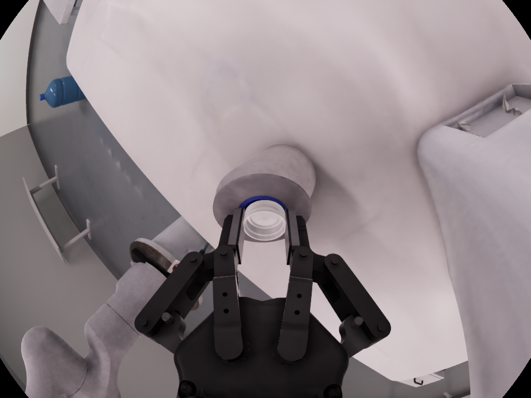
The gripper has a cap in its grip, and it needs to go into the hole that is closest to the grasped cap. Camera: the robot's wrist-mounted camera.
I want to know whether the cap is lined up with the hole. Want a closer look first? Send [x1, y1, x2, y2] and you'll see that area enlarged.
[220, 180, 320, 280]
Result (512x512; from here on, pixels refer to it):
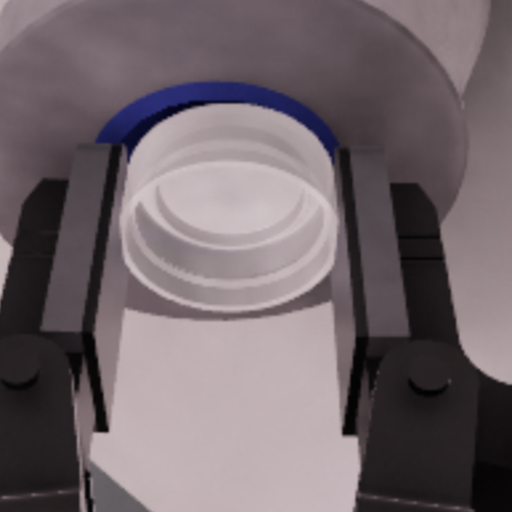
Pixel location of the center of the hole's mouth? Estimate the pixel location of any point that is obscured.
(216,176)
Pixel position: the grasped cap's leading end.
(230,178)
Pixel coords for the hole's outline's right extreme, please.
(320,175)
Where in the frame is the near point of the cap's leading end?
(230,100)
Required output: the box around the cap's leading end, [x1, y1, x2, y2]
[128, 100, 333, 247]
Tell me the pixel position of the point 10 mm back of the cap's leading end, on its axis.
(229,226)
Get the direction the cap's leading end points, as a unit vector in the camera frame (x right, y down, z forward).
[0.01, -0.65, 0.76]
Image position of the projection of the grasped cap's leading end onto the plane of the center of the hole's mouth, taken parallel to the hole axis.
(230,167)
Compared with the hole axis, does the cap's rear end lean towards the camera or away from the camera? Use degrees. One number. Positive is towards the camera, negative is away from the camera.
3
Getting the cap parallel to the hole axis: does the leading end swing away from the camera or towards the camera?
towards
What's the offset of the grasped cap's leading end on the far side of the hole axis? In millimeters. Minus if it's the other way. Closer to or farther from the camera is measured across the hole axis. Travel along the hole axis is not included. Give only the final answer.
-2
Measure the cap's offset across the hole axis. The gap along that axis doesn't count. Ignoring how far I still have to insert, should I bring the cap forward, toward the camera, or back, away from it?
I should bring it back.
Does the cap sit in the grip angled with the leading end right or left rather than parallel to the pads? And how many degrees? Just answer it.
0 degrees
